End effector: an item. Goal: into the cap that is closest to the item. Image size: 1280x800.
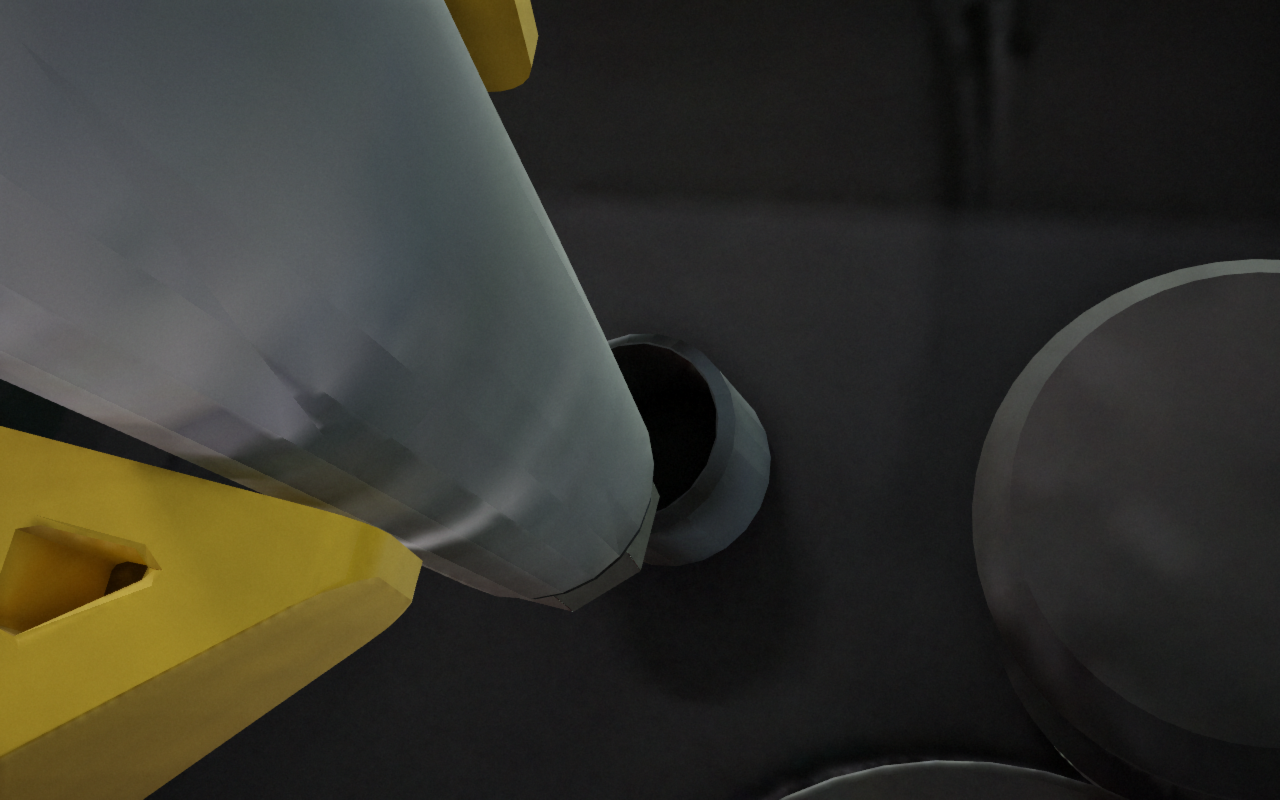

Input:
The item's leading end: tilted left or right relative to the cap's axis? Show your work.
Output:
Leading end at [560, 512]
50 mm back along its center line: [443, 372]
If it were straight, that would be at [291, 347]
The difference has a component of 145.6 px right
At about 12.54 px/mm, that's 145.6 / 12.54 = 11.6 mm
Its back end leans asin(11.6 / 50) = 13° that way, so its leading end points left
Final answer: Left
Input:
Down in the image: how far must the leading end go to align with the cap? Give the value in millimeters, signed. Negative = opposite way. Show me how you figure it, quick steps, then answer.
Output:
Leading end at [560, 512], cap at [628, 430]
Gap along the axis ≈ 19.4 mm
Pushed straight in, it lands at [625, 551]
Its miss has a component of 120.9 px down in the image
Scale that way ≈ 8.14 px/mm
Offset = 120.9 / 8.14 = 14.9 mm
Final answer: -14.9
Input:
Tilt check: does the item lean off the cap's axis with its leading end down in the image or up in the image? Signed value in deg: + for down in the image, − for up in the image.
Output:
-3
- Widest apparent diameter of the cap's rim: 183 px
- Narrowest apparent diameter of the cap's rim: 162 px
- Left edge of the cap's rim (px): [543, 439]
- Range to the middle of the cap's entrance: 16.5 cm
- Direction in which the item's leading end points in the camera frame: [0.11, 0.27, 0.96]
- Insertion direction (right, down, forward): [0.34, 0.31, 0.89]
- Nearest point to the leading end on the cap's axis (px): [566, 377]
